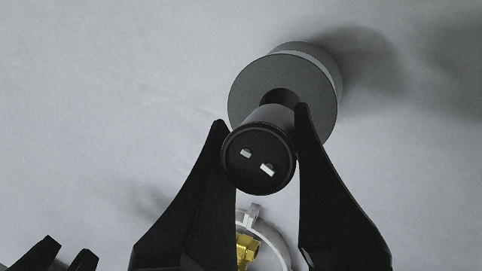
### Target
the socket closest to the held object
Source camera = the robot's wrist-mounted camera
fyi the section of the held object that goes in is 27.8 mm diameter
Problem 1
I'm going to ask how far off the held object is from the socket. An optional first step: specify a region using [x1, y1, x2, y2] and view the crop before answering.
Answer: [220, 60, 340, 180]
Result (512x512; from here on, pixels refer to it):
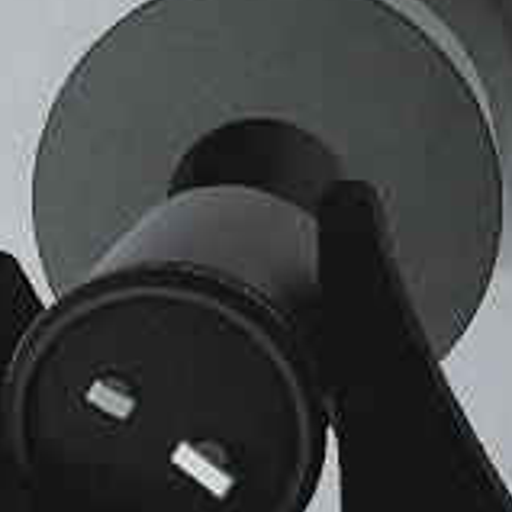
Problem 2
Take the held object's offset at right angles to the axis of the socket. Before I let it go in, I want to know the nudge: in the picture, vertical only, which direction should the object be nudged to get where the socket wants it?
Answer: Down
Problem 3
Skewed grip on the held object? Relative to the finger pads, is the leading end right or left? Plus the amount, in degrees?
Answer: 0 degrees
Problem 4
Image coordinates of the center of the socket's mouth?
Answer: (259, 212)
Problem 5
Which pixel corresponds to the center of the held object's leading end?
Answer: (230, 304)
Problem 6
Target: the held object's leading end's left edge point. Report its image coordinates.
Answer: (111, 297)
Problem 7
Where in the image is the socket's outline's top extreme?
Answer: (262, 118)
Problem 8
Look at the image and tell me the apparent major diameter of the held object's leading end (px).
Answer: 246
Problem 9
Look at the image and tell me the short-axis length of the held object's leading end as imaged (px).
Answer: 233
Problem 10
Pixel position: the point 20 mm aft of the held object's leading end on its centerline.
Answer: (202, 354)
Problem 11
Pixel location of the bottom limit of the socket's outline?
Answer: (256, 303)
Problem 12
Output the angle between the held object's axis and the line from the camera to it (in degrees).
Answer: 17
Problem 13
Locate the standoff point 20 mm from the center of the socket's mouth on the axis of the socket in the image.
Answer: (242, 240)
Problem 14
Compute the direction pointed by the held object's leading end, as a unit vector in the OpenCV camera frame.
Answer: [0.23, -0.26, 0.94]
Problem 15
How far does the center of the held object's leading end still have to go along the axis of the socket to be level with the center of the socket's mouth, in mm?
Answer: Hard to tell when looking along the axis: roughly 47 to 72 mm. A look from the side would help.
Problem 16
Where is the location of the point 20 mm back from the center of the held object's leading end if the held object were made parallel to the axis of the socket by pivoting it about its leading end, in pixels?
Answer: (203, 353)
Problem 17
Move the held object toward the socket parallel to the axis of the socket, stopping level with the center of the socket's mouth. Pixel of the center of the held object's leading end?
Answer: (287, 198)
